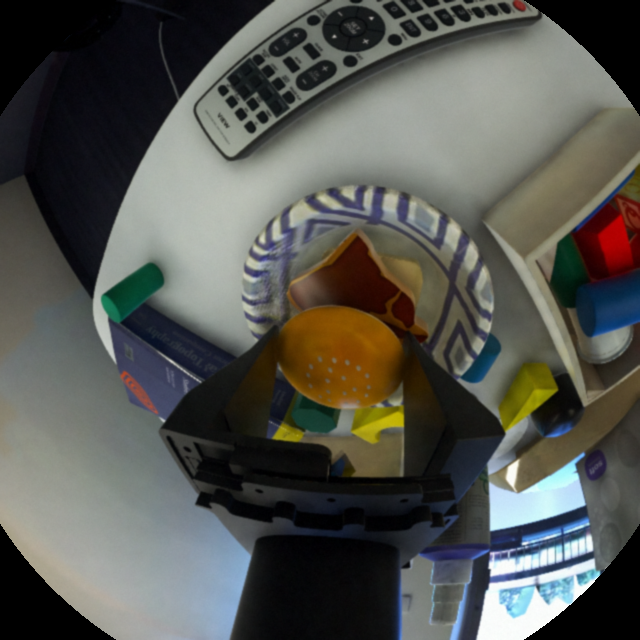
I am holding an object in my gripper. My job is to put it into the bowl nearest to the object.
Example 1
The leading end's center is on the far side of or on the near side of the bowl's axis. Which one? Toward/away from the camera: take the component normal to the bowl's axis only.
Far side
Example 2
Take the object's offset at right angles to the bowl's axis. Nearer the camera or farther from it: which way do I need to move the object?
Nearer the camera.
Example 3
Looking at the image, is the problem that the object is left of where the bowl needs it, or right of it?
It's left of it.
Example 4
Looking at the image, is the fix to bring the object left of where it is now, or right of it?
The fix is to bring it right.
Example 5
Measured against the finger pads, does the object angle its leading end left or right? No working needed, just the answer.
Right
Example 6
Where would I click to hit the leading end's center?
(340, 356)
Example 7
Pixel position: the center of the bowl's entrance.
(360, 327)
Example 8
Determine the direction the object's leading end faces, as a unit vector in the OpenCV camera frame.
[0.24, -0.59, 0.77]
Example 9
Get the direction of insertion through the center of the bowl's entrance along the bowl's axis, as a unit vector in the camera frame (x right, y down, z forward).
[0.26, -0.57, 0.78]
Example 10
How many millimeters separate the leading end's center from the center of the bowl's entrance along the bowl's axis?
10 mm
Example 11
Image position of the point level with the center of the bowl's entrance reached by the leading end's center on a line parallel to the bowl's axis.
(343, 345)
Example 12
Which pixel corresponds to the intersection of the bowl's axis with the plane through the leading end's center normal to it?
(357, 338)
